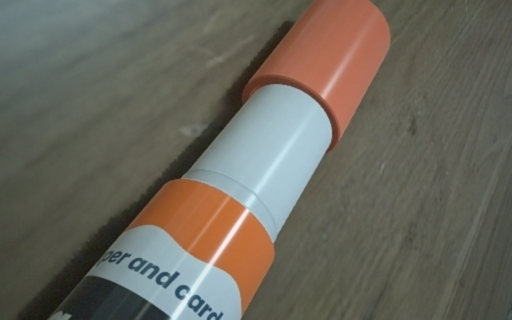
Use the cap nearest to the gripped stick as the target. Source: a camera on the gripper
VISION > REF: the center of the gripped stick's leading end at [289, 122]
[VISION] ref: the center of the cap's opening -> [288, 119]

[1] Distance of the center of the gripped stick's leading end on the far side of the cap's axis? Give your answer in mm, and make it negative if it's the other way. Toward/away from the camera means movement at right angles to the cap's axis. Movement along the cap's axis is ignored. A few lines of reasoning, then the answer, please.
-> Leading end at [289, 122], cap at [288, 119]
Gap along the axis ≈ 1.9 mm
Pushed straight in, it lands at [292, 117]
Its miss has a component of 4.5 px closer to the camera
Scale that way ≈ 2.69 px/mm
Offset = 4.5 / 2.69 = 1.7 mm
Answer: -1.7
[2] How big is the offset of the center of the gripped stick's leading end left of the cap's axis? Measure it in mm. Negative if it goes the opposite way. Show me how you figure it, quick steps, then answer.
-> Leading end at [289, 122], cap at [288, 119]
Gap along the axis ≈ 1.9 mm
Pushed straight in, it lands at [292, 117]
Its miss has a component of 2.3 px right
Scale that way ≈ 4.37 px/mm
Offset = 2.3 / 4.37 = 0.5 mm
Answer: -0.5
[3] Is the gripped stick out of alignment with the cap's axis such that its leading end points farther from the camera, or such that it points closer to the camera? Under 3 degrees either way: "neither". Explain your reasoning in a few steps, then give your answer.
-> If it were straight, the gripped stick would be seen about 53° from end-on
It's seen about 46° from end-on
Its back end leans 53 - 46 = 7° closer to the camera, so its leading end points farther from the camera
Answer: farther
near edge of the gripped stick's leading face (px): [308, 93]
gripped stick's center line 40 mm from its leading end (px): [190, 262]
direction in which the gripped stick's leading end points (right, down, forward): [0.46, -0.65, 0.61]
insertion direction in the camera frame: [0.48, -0.71, 0.51]
